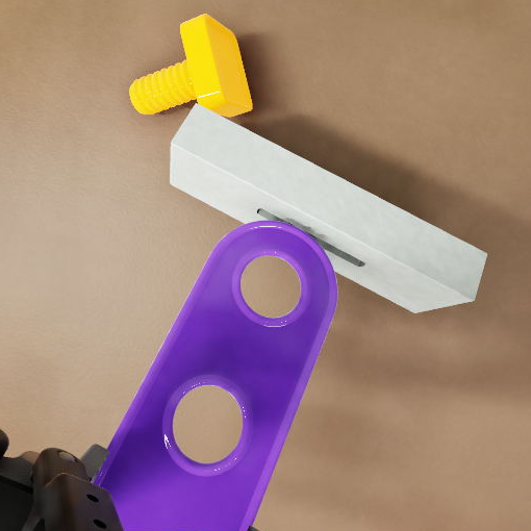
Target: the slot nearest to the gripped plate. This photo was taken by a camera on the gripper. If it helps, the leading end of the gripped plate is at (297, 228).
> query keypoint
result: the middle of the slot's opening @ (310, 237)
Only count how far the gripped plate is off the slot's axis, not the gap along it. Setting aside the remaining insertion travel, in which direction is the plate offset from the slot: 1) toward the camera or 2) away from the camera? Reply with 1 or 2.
1
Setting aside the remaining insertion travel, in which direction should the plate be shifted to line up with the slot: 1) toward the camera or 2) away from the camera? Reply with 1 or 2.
2
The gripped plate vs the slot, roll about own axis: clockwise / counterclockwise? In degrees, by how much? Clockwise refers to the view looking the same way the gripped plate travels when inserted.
0°
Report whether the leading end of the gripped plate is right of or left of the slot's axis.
left
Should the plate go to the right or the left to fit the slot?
It should go to the right.
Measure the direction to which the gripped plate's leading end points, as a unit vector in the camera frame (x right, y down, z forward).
[0.45, -0.81, 0.37]
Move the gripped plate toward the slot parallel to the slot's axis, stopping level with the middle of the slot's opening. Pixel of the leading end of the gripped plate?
(300, 222)
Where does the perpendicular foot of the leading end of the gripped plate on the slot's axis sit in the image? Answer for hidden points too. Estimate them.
(307, 243)
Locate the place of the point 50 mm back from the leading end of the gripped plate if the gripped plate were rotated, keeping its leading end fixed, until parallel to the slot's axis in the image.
(243, 345)
